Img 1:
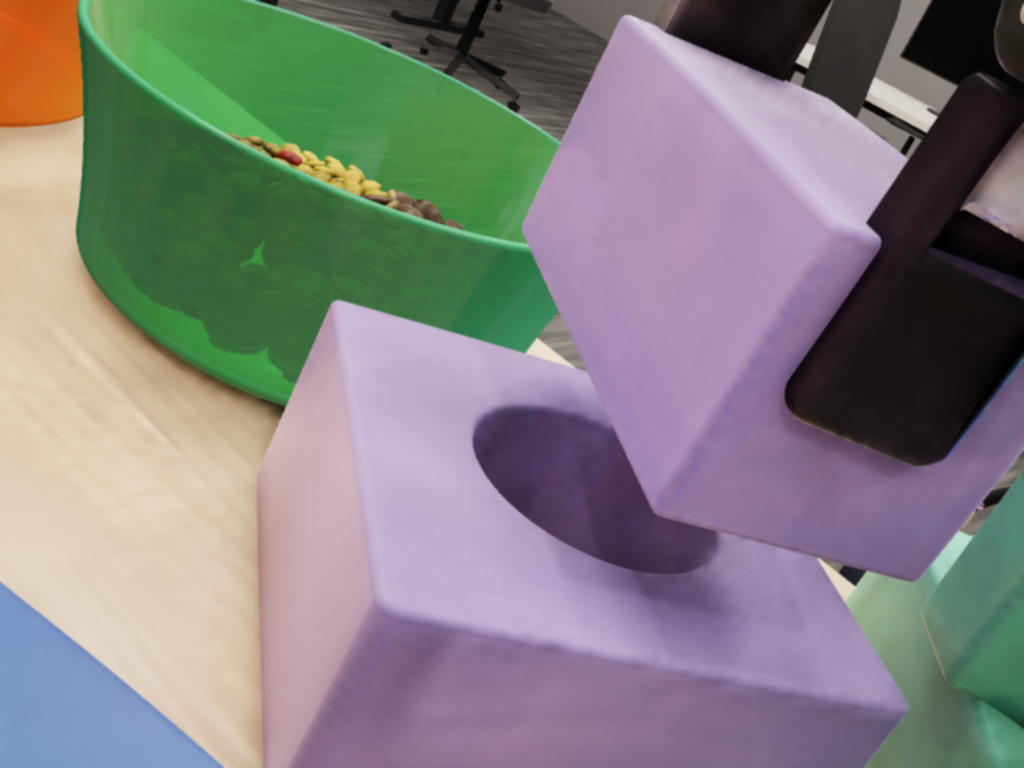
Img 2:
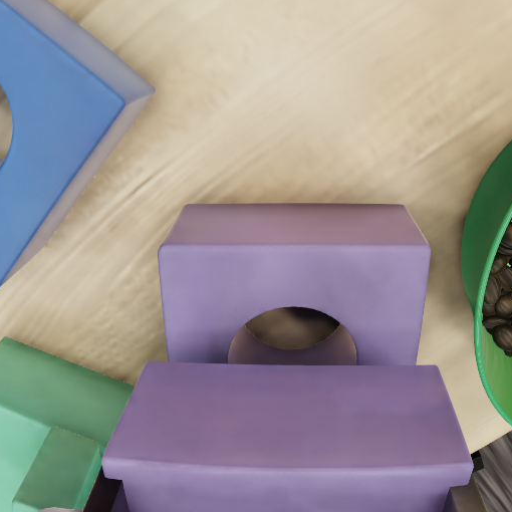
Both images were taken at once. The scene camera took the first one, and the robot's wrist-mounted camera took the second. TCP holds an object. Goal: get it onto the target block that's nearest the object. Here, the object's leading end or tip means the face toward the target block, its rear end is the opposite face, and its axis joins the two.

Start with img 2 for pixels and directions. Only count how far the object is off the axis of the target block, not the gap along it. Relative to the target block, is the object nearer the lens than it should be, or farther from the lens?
Farther
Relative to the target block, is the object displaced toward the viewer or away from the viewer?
Away from the viewer
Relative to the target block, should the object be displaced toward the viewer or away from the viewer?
Toward the viewer
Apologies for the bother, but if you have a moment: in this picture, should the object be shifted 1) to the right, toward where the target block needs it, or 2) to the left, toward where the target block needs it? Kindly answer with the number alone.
1
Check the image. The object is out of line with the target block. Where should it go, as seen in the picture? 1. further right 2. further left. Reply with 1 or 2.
1
